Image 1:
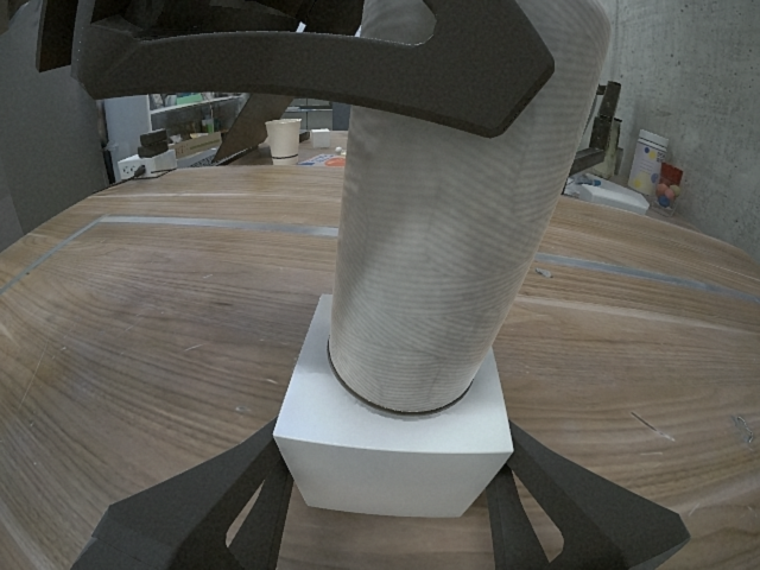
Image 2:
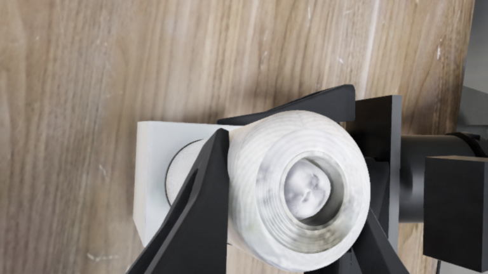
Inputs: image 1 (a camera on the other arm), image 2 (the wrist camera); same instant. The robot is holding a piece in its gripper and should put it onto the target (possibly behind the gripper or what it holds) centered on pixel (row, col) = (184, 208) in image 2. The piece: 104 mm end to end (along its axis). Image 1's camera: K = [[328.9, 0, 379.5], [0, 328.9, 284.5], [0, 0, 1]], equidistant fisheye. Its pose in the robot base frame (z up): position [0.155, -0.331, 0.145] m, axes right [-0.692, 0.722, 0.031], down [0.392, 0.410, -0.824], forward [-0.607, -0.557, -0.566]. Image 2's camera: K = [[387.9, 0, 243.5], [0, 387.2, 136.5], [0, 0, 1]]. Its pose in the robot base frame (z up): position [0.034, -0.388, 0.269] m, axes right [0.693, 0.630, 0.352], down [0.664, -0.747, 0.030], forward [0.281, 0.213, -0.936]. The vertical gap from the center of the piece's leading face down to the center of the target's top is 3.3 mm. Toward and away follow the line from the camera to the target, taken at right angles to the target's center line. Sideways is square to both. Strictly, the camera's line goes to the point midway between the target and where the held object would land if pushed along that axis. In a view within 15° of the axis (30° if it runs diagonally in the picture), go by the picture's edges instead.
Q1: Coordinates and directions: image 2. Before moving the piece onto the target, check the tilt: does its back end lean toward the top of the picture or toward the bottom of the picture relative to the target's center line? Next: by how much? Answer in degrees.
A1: 7 degrees up
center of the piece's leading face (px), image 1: (403, 351)
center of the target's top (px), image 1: (399, 359)
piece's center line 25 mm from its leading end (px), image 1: (421, 289)
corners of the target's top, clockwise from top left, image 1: (321, 292), (482, 304), (515, 452), (270, 435)
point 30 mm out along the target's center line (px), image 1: (406, 282)
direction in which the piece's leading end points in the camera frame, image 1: [-0.15, 0.80, 0.59]
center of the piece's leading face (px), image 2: (209, 183)
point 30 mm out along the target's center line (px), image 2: (225, 193)
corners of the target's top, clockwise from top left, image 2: (149, 120), (266, 126), (261, 241), (143, 248)
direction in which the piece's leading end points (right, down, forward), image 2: [-0.38, 0.09, 0.92]
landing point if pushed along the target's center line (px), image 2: (207, 182)
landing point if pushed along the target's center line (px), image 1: (402, 358)
